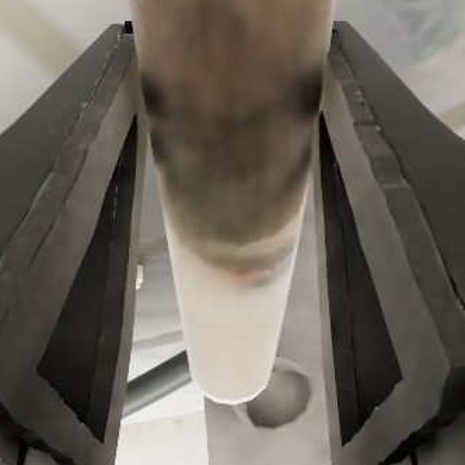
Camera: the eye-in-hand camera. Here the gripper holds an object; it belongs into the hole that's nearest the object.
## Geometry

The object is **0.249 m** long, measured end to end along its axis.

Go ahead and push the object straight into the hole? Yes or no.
No. Swing the object's back end 12.5° left and 2.5° down in the image, pivoting on its leading end. Move the object 10 mm right and 6 mm down in the image. Then slide it straight in.
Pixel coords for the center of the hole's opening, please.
[269, 392]
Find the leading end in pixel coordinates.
[231, 369]
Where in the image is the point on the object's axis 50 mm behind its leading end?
[226, 321]
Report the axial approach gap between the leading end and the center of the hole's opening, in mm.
14 mm
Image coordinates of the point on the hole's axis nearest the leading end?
[261, 385]
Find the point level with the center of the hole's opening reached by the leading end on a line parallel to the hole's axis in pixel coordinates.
[240, 376]
